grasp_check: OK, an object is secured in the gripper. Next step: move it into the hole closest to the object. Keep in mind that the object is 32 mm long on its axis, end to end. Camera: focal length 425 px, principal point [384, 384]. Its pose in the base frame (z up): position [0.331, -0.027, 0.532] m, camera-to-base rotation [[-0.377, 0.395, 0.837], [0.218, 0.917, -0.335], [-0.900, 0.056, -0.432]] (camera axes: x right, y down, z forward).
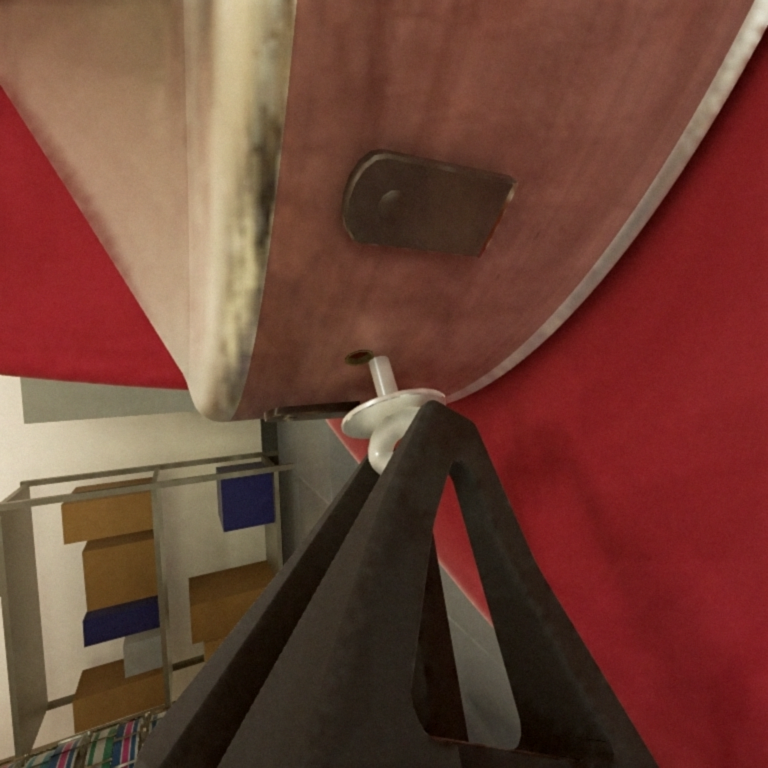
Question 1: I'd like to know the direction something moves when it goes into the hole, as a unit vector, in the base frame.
[0.07, -1.00, 0.00]
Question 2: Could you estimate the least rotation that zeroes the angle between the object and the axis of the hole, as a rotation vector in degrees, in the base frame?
[0, 0, -1]
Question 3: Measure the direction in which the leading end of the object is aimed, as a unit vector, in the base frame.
[0.08, -1.00, 0.01]
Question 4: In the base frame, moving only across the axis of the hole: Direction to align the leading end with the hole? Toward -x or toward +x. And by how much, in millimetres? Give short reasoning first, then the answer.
Move to the right ≈ -4.7 mm, along [-0.45, -0.04, -0.89]
Move further from the camera ≈ -1.5 mm, along [0.89, 0.06, -0.45]
x: -4.7 × -0.45 + -1.5 × 0.89 = 0.8 mm
=> +x, 0.8 mm
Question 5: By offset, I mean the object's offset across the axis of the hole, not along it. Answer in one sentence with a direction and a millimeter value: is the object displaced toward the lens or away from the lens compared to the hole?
It is displaced 1.5 mm away from the lens.
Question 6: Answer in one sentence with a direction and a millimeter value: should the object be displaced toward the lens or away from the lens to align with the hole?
It should be displaced 1.5 mm toward the lens.
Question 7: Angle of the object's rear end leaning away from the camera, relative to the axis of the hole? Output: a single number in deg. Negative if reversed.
-1
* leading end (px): [378, 361]
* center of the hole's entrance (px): [359, 358]
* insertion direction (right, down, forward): [-0.25, -0.89, 0.39]
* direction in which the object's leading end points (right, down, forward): [-0.25, -0.88, 0.40]
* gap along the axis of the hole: 1.5 mm
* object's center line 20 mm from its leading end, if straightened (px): [398, 430]
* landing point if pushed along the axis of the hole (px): [377, 356]
